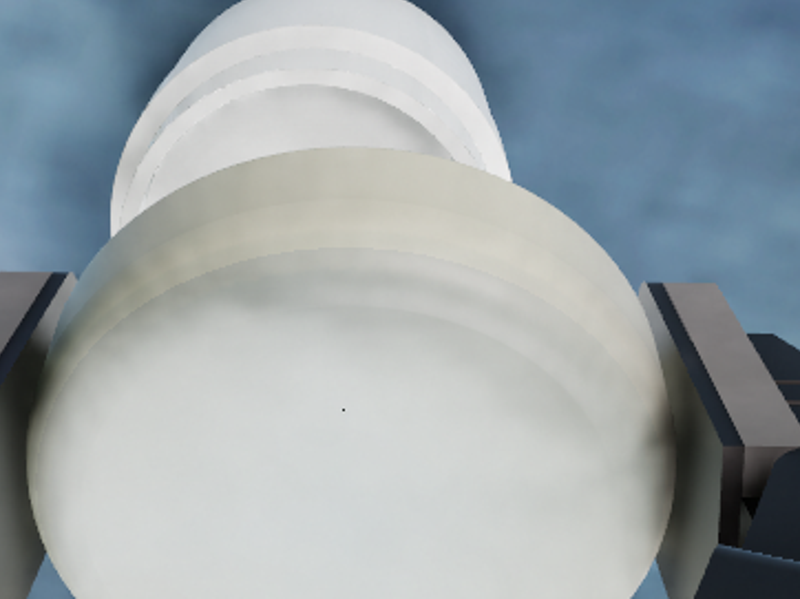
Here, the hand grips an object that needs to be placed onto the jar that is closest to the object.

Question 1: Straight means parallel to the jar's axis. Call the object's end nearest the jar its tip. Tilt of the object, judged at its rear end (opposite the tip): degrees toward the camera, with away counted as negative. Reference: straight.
-16.4°
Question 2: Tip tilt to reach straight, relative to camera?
16.4° away from the camera.
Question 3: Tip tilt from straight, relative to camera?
16.4° toward the camera.
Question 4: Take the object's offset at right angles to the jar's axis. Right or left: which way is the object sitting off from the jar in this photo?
right
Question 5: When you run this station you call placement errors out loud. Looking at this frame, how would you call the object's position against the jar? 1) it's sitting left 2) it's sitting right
2
